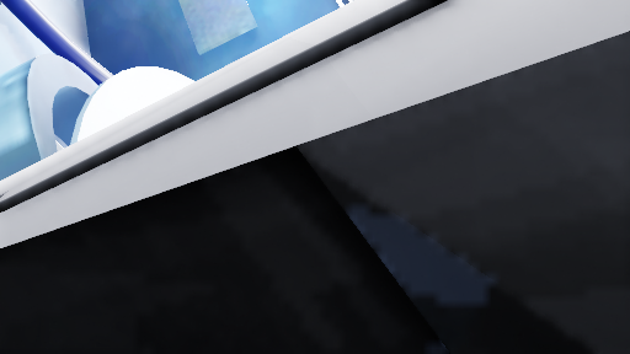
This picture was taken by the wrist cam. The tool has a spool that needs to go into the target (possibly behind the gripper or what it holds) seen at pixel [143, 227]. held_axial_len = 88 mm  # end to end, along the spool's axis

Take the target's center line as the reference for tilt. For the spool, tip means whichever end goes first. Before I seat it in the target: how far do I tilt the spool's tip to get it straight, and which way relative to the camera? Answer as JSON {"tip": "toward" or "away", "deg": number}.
{"tip": "toward", "deg": 24}
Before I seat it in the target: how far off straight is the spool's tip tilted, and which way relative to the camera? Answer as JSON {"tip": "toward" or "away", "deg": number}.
{"tip": "away", "deg": 24}
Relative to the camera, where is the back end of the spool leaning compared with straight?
Toward the camera
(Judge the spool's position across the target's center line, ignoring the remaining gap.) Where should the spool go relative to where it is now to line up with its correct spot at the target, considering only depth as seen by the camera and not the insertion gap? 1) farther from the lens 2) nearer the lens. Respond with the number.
1
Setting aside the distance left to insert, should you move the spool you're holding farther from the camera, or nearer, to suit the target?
Farther
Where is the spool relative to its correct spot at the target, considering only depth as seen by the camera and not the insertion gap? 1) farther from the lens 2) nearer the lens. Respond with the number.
2
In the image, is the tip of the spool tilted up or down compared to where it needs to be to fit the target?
up
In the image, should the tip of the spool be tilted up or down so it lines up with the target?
down
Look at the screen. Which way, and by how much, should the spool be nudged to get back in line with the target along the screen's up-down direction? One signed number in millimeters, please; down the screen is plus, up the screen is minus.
-3.0 mm
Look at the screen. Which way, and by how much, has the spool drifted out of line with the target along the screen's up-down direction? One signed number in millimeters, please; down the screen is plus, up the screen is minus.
+3.0 mm
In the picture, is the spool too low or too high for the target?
It's too low in the picture.
